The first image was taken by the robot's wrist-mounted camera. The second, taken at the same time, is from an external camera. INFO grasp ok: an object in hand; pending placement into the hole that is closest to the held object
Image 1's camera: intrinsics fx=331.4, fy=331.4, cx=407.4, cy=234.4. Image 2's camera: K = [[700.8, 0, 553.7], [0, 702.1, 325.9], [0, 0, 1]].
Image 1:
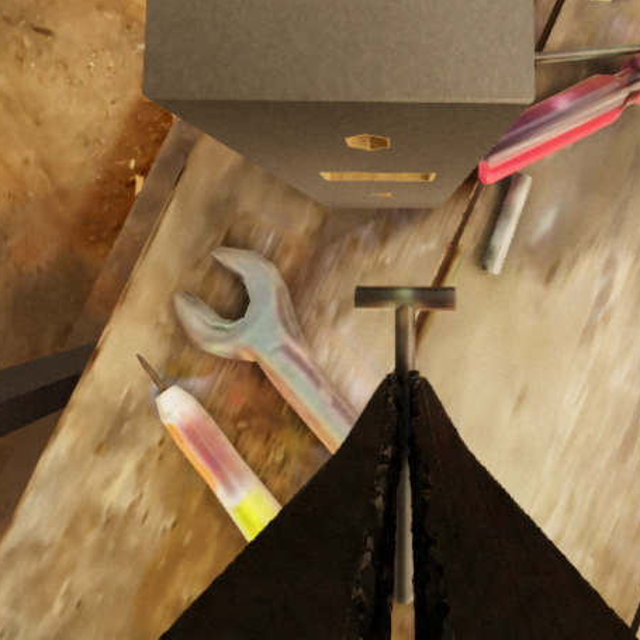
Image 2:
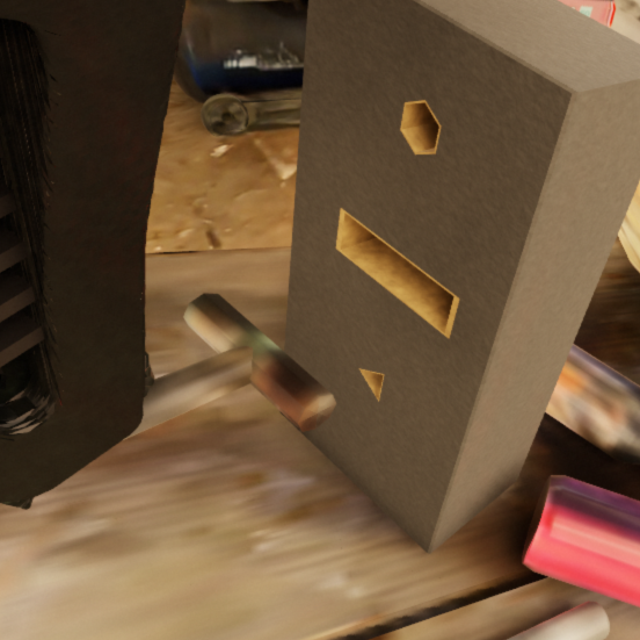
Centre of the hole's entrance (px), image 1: (378, 176)
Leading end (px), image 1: (405, 286)
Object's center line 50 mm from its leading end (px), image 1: (404, 472)
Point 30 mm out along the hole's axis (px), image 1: (377, 278)
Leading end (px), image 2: (277, 351)
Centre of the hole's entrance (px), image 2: (393, 272)
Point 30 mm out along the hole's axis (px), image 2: (256, 328)
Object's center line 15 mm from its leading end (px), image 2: (184, 390)
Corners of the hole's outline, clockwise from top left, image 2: (344, 212), (454, 296), (444, 333), (340, 250)
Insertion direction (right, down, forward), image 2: [0.59, -0.37, 0.72]
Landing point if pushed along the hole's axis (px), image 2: (424, 285)
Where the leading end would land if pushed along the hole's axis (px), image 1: (405, 175)

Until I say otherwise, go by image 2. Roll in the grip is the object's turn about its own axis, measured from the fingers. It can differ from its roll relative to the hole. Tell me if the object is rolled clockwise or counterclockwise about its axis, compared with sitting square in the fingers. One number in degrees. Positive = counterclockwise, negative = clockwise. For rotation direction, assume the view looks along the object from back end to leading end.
0

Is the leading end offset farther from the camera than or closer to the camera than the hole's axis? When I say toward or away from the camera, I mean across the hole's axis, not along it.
Closer

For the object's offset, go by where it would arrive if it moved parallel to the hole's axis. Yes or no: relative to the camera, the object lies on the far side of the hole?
No

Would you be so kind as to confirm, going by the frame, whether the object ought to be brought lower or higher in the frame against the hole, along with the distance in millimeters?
Higher, 4.6 mm

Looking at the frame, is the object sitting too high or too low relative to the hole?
Too low

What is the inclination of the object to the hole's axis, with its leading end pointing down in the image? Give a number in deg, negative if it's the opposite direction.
1

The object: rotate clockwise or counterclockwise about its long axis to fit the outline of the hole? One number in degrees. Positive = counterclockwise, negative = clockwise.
-1

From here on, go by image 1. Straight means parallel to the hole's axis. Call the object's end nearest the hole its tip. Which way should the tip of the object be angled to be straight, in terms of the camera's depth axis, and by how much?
Toward the camera, 2°

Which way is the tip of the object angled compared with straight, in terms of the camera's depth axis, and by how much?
Away from the camera, 2°

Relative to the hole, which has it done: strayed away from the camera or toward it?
toward

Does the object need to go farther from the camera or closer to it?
Farther from the camera, by 2.6 mm.
